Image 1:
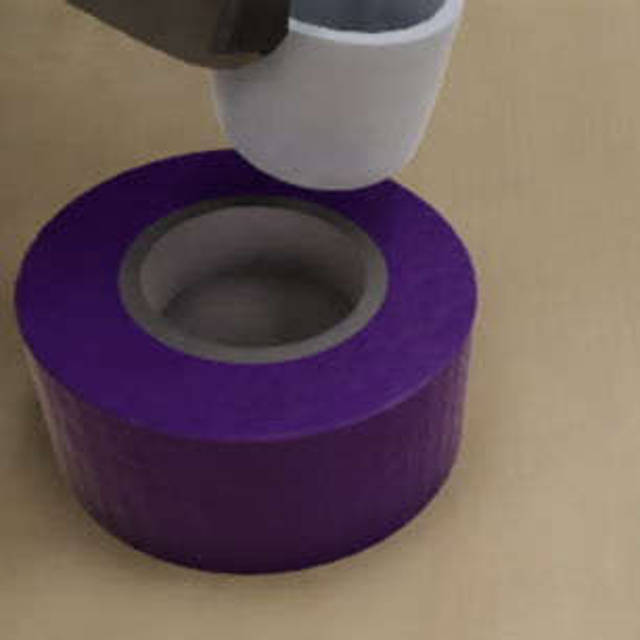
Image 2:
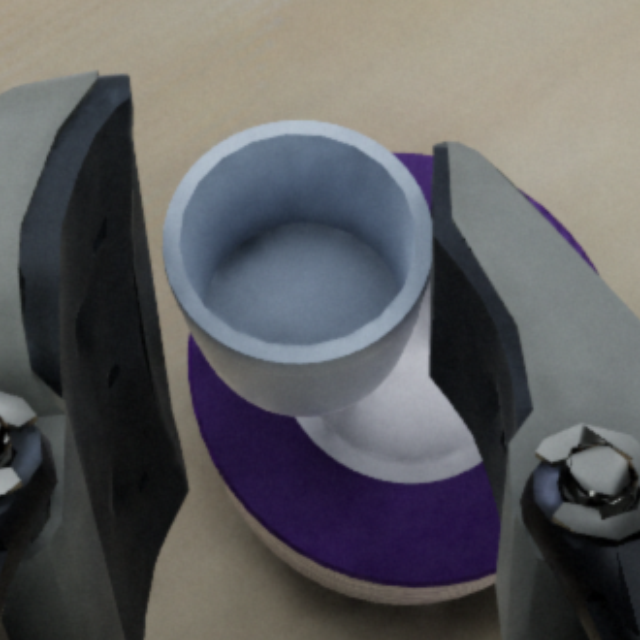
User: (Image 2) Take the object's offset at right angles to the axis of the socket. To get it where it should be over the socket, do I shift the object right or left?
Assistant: right

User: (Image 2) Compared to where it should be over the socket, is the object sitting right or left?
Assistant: left

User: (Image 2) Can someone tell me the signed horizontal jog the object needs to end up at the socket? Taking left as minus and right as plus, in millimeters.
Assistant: +12.9 mm

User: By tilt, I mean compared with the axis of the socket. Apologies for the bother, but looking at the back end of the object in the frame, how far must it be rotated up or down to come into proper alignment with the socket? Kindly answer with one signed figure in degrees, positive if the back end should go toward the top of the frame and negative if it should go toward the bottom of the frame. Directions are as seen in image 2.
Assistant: -7°

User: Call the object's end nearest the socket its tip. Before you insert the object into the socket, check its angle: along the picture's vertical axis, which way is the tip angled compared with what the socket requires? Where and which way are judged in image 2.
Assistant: Down

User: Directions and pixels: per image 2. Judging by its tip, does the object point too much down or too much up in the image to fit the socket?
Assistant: down
